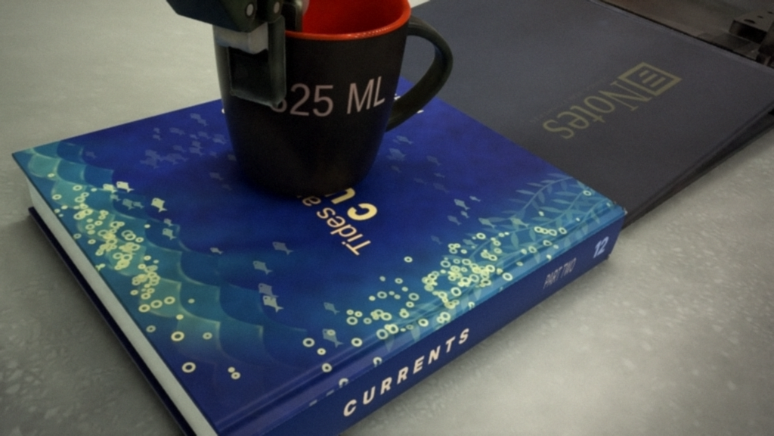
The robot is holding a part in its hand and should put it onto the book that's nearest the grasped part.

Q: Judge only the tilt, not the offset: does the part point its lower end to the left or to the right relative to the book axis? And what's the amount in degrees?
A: 1° left

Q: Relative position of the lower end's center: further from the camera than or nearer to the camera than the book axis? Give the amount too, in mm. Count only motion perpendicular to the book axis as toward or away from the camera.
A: 15 mm further

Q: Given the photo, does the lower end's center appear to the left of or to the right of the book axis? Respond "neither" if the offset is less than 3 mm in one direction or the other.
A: left

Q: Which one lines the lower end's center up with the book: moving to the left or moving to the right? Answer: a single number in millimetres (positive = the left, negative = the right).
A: -12

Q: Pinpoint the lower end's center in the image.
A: (305, 157)

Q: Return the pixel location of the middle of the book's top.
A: (326, 181)

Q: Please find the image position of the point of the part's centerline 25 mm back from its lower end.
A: (307, 115)

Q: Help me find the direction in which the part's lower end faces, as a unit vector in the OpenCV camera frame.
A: [-0.11, 0.79, 0.61]

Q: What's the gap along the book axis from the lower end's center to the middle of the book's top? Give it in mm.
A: 5 mm

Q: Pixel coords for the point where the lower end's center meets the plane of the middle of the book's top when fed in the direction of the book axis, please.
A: (305, 164)

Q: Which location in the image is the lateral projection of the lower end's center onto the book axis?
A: (327, 173)
